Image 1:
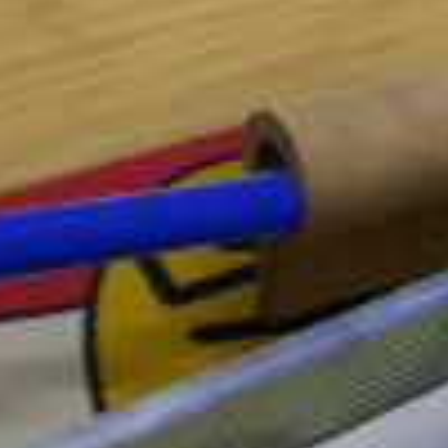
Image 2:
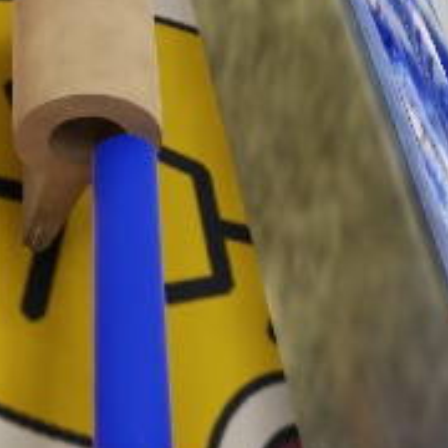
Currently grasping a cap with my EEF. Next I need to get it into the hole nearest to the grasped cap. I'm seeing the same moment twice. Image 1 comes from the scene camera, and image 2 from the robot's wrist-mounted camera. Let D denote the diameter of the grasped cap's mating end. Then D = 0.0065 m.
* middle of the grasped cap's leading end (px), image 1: [286, 200]
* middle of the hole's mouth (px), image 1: [273, 175]
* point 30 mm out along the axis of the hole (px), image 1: [12, 243]
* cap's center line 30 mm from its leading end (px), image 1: [17, 244]
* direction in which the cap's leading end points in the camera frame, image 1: [0.90, -0.14, 0.42]
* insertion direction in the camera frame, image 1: [0.88, -0.23, 0.41]
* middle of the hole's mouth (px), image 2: [88, 141]
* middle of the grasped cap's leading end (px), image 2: [124, 154]
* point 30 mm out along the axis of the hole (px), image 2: [99, 422]
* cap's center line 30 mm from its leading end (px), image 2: [132, 419]
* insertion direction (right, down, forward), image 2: [-0.10, -0.83, 0.54]
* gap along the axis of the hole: 0.5 mm
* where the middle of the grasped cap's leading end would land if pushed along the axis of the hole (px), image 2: [124, 151]
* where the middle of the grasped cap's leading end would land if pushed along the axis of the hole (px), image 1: [290, 199]
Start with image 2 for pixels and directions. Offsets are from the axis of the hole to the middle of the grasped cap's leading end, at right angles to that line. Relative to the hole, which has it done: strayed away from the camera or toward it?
away
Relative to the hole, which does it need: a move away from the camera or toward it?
toward
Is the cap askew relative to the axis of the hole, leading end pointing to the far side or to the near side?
far side
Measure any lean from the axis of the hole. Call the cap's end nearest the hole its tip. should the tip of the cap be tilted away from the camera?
no
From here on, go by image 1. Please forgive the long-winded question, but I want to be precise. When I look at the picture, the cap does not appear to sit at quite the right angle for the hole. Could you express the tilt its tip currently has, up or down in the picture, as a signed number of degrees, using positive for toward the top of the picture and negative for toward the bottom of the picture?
-5°
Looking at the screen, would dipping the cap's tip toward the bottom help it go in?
No
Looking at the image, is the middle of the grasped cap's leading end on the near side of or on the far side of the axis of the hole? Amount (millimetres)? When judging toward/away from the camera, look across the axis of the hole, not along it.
near side, 2.5 mm
